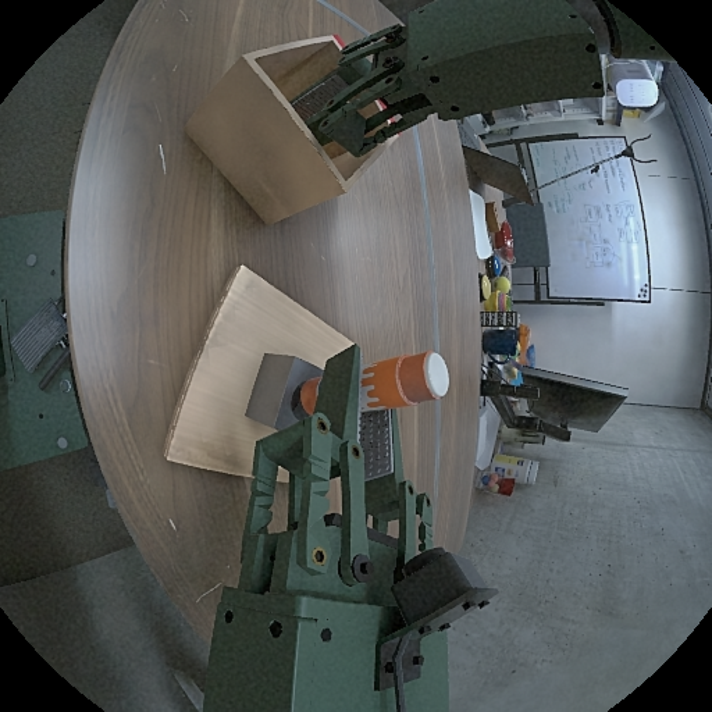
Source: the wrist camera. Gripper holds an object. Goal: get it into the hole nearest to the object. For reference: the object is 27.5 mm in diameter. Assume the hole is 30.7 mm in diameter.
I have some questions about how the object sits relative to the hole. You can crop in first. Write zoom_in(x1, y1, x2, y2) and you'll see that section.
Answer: zoom_in(270, 320, 470, 520)
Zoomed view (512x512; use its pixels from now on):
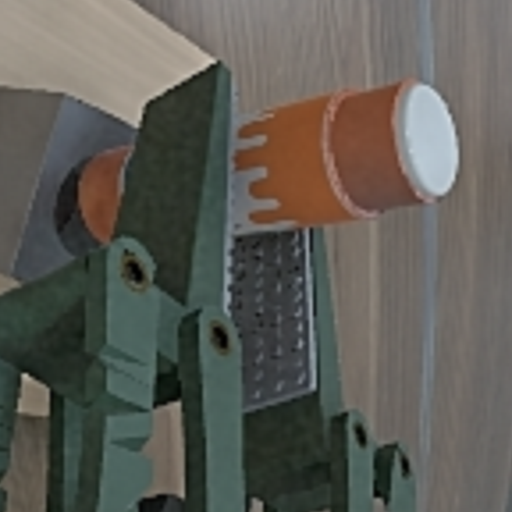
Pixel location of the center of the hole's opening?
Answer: (98, 208)
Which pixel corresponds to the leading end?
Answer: (117, 199)
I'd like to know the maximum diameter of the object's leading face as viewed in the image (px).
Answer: 99 px
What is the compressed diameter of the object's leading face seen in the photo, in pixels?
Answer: 75 px
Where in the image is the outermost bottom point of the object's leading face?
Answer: (114, 248)
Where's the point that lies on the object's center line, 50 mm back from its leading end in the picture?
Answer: (259, 173)
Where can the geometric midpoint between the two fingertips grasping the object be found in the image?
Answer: (232, 143)
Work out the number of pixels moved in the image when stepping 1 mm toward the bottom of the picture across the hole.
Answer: 3.6
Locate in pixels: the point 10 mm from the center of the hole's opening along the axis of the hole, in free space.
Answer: (122, 214)
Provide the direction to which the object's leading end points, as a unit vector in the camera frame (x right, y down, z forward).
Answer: [-0.74, 0.21, 0.64]
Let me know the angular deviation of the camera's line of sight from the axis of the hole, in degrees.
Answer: 42 deg
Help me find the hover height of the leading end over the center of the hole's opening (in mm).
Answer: 5.5 mm
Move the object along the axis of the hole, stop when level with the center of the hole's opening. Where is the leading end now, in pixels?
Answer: (104, 196)
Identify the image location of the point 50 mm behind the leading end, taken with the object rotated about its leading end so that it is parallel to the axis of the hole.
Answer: (264, 231)
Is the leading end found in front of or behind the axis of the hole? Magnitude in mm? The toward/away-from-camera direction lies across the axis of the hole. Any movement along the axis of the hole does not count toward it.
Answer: Behind, 1.2 mm
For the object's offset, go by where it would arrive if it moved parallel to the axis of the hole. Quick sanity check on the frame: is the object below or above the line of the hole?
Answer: Above
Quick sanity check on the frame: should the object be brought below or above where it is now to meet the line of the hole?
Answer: Below
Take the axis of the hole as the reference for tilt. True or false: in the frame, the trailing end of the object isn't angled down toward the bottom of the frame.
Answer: True
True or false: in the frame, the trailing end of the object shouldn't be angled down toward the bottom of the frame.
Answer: False
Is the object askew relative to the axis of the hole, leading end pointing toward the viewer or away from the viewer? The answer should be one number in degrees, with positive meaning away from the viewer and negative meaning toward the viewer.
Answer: 5
